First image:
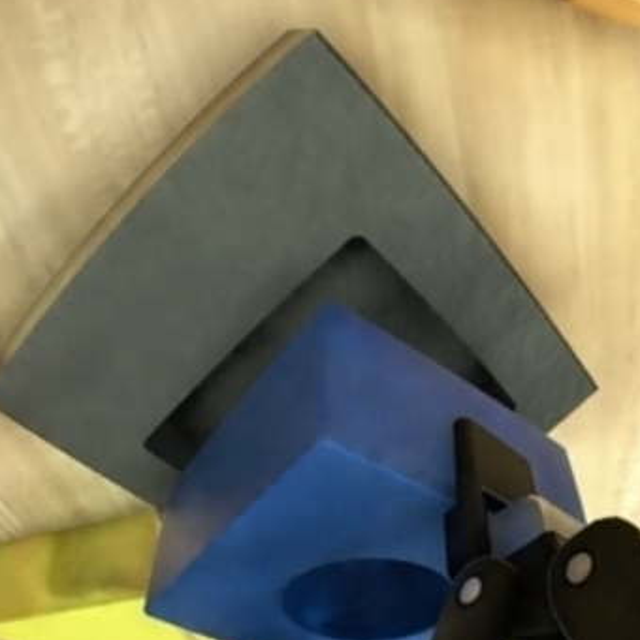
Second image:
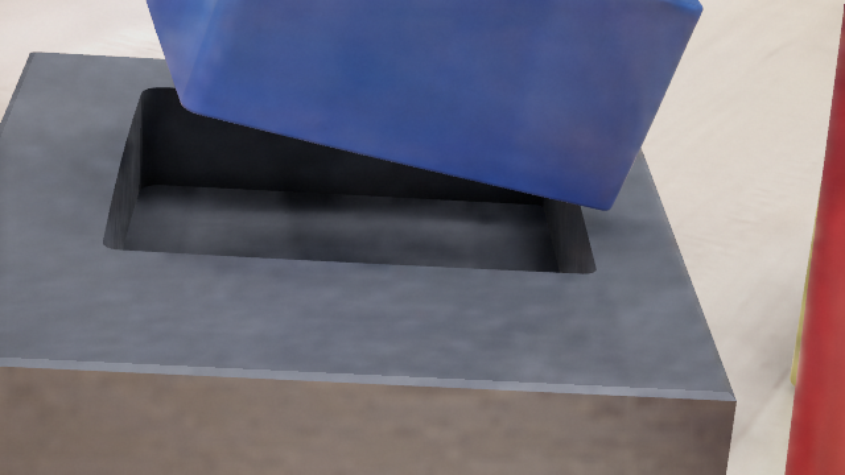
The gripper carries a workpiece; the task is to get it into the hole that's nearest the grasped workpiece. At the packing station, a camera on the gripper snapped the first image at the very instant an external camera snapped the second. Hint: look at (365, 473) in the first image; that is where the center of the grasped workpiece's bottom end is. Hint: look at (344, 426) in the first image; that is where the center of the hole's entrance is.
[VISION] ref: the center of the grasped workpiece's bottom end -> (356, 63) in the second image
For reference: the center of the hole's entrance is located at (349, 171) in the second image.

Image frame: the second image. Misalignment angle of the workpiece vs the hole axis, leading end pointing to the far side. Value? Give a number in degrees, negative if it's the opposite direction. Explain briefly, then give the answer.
If it were straight, the workpiece would be seen about 72° from end-on
It's seen about 70° from end-on
Its rear end leans 72 - 70 = 2° to the near side, so its leading end points to the far side
Final answer: 2
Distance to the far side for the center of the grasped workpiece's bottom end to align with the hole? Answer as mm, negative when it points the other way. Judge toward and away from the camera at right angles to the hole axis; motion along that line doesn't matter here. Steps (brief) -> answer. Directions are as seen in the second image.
The second image: leading end at (356, 63), hole at (349, 171)
The first image: leading end at (365, 473), hole at (344, 426)
Let g be the gap along the axis, d the offset away from the second image's camera, and s the offset to the right in the second image
s ≈ 0.0 mm
In the second image it looks 18.8 mm out along the axis: 0.93 g + 0.36 d = 18.8
In the first image it looks 13.0 mm out along the axis: 0.63 g + 0.72 d + 0.29 s = 13.0
Solving: g = 20.0 mm, d = 0.6 mm
Final answer: -0.6
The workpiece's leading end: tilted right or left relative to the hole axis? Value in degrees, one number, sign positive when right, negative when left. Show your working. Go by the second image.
Leading end at (356, 63)
10 mm back along its center line: (376, 11)
If it were straight, that would be at (359, 7)
The difference has a component of 16.9 px right
At about 5.87 px/mm, that's 16.9 / 5.87 = 2.9 mm
Its rear end leans asin(2.9 / 10) = 17° that way, so its leading end points left
Final answer: -17
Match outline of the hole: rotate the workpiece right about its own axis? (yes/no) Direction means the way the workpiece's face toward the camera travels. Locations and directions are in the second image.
no
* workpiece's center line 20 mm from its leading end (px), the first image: (366, 538)
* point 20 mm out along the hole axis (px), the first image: (363, 472)
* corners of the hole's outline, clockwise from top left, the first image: (138, 446), (358, 228), (522, 407), (335, 562)
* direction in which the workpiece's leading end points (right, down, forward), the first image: [-0.03, -0.67, 0.74]
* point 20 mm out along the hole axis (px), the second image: (356, 63)
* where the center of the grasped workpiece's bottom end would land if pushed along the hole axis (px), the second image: (349, 170)
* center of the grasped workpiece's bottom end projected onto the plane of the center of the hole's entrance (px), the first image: (345, 427)
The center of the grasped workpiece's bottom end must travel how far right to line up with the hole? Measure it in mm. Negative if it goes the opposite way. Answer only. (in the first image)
-0.2
